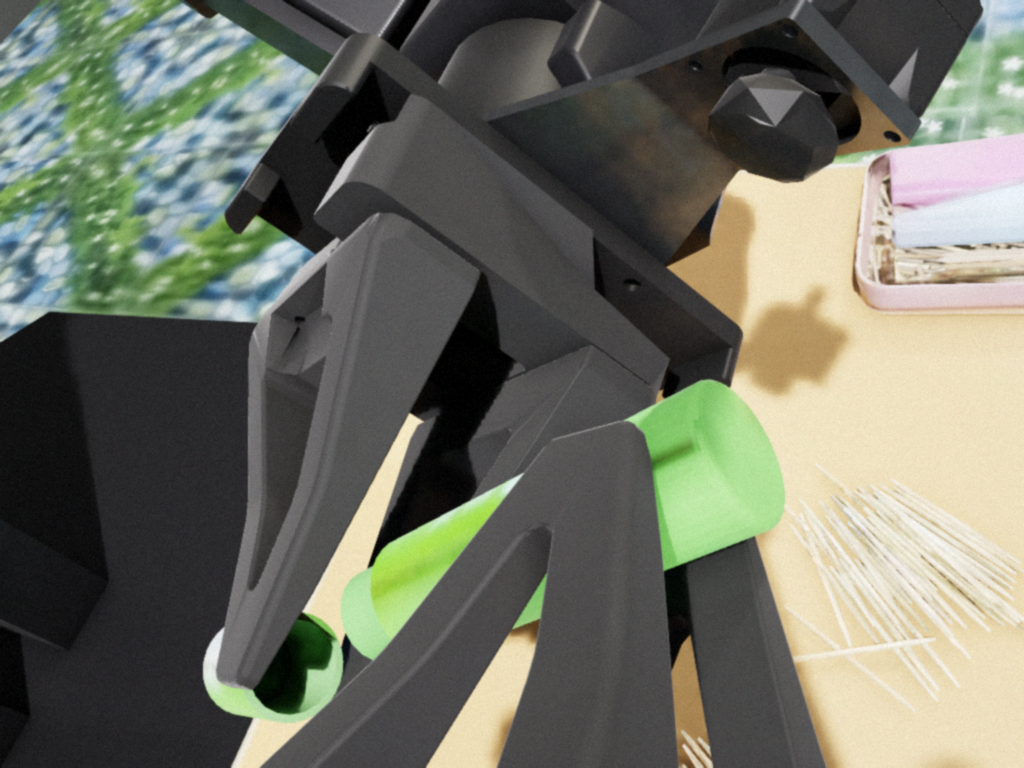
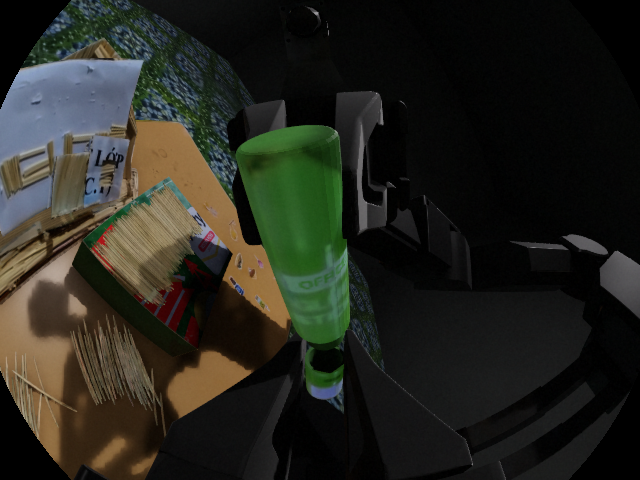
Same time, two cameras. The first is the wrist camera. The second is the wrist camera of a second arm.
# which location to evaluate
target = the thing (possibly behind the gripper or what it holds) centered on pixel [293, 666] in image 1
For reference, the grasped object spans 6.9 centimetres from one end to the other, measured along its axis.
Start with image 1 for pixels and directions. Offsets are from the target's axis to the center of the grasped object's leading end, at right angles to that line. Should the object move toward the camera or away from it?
toward
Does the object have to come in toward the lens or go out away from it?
in
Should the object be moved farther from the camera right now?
No
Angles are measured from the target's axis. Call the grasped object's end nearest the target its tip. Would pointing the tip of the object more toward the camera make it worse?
Yes
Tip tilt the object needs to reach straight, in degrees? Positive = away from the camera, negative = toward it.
+13°
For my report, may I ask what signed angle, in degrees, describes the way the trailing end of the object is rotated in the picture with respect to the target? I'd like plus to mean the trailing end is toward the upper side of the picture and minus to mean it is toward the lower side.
+14°
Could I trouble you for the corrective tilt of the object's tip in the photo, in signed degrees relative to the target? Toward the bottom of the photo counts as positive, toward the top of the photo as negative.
-14°
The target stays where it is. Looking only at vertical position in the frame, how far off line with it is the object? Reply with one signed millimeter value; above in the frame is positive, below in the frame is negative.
+7.8 mm
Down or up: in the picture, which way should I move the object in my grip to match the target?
down
